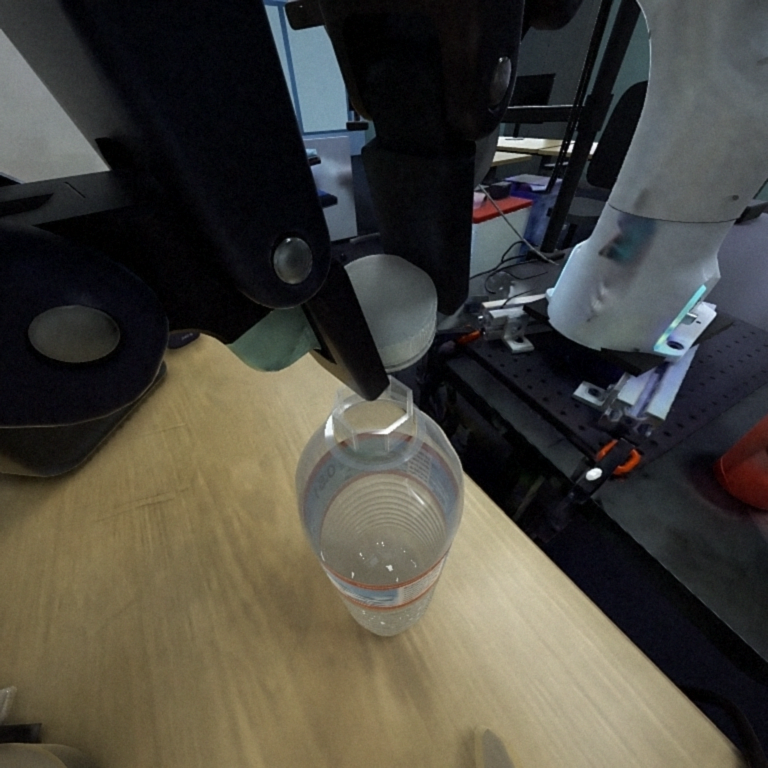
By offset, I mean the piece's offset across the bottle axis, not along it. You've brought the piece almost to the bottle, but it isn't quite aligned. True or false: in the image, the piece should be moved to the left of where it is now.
True

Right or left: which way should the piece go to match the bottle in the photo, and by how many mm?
Left, 3.9 mm

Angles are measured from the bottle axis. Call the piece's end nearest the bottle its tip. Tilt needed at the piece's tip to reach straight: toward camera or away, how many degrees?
Toward, 24.4°

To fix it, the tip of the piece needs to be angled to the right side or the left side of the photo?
It needs to be angled to the left side.

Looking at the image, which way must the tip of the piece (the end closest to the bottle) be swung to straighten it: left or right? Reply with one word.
left

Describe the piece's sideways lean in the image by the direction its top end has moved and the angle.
Left, 3.5°

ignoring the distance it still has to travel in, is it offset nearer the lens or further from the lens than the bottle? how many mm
further from the lens, 13.8 mm
